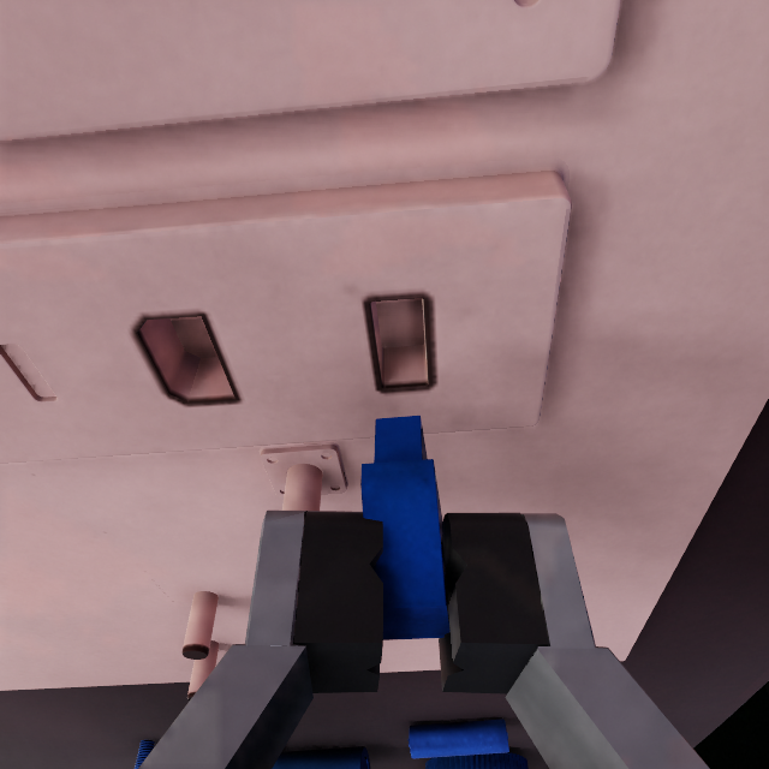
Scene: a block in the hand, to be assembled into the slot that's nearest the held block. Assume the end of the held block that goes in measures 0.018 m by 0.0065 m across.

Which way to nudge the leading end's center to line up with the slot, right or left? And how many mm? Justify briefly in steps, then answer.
Leading end at (405, 454), slot at (401, 346)
Gap along the axis ≈ 20.4 mm
Pushed straight in, it lands at (400, 359)
Its miss has a component of 1.2 px left
Scale that way ≈ 5.85 px/mm
Offset = 1.2 / 5.85 = 0.2 mm
So: 0.2 mm right
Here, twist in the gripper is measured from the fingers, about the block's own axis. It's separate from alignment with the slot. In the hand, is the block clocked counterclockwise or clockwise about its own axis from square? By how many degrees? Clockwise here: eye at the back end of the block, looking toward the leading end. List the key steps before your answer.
Across its leading end, its midline runs from (384, 456) to (426, 452)
Square in the fingers, that would run from (384, 454) to (426, 455)
So it's rolled about 11° counterclockwise
So: 11° counterclockwise
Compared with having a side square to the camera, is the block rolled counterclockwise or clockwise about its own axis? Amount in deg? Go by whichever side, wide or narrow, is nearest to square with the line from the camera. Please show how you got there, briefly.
Across its leading end, its midline runs from (384, 456) to (426, 452)
Square to the camera, that would run from (384, 455) to (426, 454)
So it's rolled about 6° counterclockwise
So: 6° counterclockwise
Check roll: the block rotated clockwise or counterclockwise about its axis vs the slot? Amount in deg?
3° counterclockwise
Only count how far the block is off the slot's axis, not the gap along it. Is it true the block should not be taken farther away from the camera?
Yes
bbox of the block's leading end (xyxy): [375, 414, 431, 489]
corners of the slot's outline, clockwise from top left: (369, 302), (423, 298), (429, 385), (381, 389)
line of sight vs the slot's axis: 43°
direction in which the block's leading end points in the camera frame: [0.00, -0.72, 0.69]
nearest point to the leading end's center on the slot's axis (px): (406, 442)
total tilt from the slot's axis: 1°
